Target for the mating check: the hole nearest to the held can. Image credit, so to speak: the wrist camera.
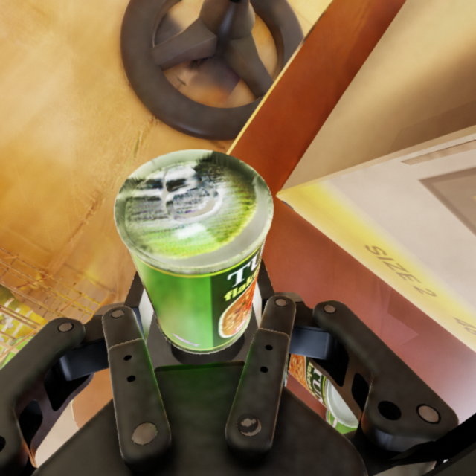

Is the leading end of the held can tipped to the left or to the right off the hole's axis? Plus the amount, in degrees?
1° left

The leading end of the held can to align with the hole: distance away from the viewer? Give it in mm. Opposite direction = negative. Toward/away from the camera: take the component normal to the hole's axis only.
2.7

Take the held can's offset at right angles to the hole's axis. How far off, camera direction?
2.7 mm too close to the camera.
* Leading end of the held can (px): x=204, y=305
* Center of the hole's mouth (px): x=206, y=328
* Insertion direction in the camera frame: [-0.03, 0.57, 0.82]
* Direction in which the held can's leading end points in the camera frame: [-0.05, 0.57, 0.82]
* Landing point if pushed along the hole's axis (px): x=207, y=331
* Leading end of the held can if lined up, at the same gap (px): x=202, y=301
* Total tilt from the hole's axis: 1°
